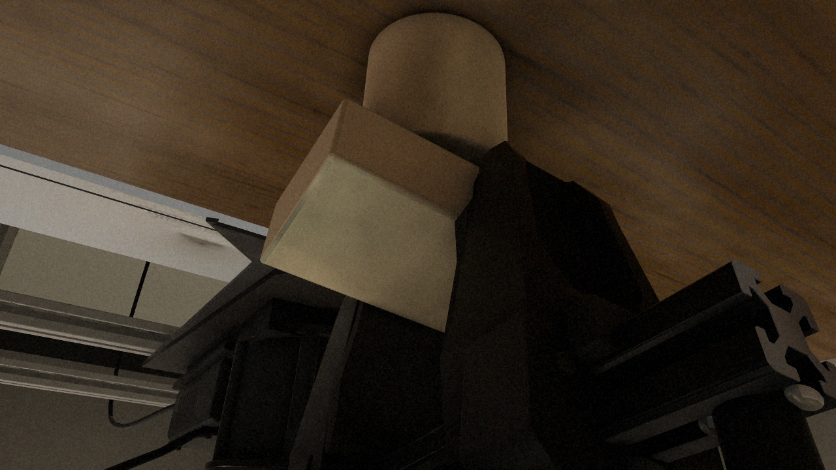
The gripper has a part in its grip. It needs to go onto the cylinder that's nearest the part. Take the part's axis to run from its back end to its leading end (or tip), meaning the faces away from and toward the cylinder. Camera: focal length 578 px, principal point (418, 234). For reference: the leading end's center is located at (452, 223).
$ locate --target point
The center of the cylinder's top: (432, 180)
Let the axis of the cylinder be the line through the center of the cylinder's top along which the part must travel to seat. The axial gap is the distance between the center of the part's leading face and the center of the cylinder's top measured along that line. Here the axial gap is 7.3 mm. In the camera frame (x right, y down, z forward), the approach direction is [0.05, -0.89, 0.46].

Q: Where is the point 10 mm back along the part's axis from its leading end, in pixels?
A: (450, 264)
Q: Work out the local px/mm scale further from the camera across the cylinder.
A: 2.8
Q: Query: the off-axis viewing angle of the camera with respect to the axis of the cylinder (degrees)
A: 57 deg
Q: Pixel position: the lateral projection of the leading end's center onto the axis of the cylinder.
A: (430, 212)
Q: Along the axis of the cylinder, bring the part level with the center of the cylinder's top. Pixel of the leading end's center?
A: (452, 191)
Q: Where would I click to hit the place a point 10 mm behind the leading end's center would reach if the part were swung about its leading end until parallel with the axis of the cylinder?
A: (451, 270)
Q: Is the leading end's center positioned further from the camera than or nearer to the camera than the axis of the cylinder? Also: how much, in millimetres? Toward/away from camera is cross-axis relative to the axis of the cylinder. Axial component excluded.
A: further, 3.9 mm
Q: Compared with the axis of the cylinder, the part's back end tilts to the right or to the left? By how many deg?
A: left, 1 deg
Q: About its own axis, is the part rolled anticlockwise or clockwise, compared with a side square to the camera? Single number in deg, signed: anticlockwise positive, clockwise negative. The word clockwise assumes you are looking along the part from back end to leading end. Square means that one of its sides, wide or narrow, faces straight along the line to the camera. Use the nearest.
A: -32
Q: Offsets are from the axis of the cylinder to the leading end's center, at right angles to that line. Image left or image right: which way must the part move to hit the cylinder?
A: Image left
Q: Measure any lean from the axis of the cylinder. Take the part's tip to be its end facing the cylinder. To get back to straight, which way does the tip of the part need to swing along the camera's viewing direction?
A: Toward the camera
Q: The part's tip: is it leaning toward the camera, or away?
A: away
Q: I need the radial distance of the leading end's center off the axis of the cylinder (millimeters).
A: 5.6 mm
